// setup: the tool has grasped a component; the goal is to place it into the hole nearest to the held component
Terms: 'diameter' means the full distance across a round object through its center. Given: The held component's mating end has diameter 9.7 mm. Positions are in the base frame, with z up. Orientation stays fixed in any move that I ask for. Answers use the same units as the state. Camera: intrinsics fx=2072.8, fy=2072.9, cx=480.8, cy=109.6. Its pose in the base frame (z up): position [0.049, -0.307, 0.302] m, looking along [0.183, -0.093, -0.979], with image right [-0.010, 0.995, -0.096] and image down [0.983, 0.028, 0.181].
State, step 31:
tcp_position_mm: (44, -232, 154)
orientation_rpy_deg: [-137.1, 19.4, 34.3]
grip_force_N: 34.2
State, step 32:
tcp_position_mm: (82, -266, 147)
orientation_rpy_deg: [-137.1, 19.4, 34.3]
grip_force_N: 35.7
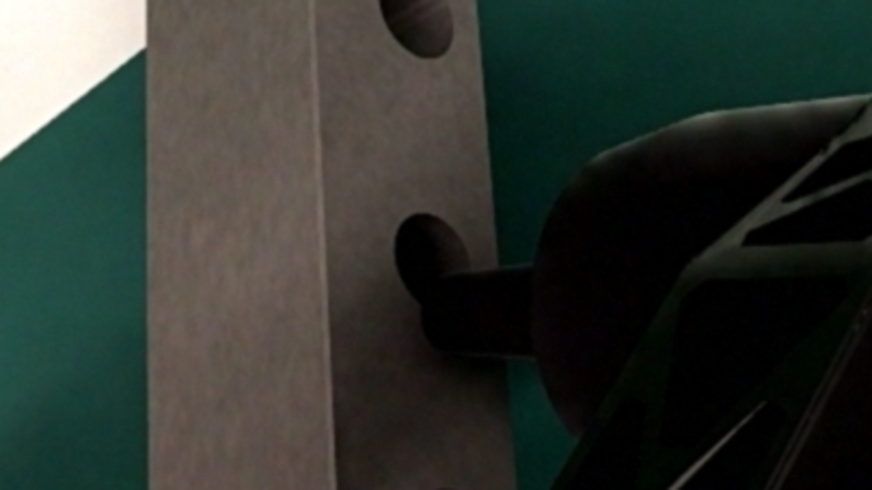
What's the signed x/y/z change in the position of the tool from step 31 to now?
(38, -34, -7)

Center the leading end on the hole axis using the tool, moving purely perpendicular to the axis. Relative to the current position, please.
(-5, -1, -3)
